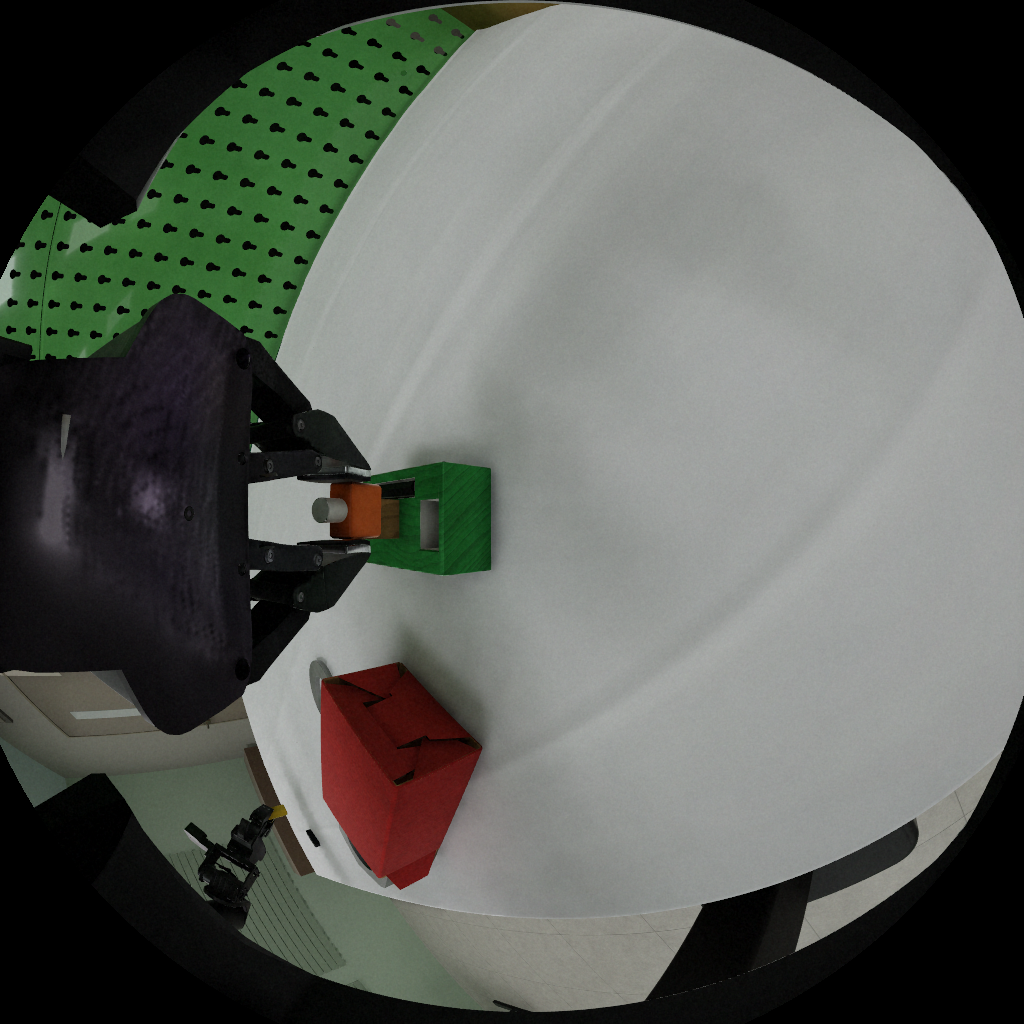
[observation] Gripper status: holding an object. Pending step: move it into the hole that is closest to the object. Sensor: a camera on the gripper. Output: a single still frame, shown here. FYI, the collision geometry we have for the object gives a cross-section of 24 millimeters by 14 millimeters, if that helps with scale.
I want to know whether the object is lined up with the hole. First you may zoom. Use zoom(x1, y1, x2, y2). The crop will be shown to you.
zoom(210, 380, 450, 620)
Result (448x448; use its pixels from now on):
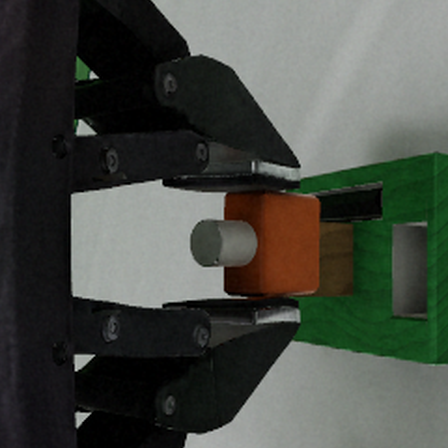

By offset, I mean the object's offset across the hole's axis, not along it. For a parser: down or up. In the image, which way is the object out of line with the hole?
up

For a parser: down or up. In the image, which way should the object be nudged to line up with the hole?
down

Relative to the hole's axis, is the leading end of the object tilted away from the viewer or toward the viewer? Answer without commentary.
away

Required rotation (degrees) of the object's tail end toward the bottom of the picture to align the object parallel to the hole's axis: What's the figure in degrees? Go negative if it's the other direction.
-1

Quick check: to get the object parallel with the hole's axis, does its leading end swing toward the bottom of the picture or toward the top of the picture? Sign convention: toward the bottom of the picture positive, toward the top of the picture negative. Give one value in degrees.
1

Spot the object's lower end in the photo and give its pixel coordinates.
(300, 244)

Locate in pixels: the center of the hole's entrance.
(407, 269)

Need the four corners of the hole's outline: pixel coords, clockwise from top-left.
(390, 223), (425, 220), (426, 319), (390, 316)

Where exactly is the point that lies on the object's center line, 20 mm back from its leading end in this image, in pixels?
(251, 243)

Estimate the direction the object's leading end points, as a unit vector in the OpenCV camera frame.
[0.24, 0.00, 0.97]

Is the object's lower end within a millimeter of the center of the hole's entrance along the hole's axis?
no

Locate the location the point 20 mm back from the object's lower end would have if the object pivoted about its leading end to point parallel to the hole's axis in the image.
(228, 242)

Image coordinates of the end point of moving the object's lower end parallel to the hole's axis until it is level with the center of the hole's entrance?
(402, 246)

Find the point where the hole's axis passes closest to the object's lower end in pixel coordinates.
(304, 270)
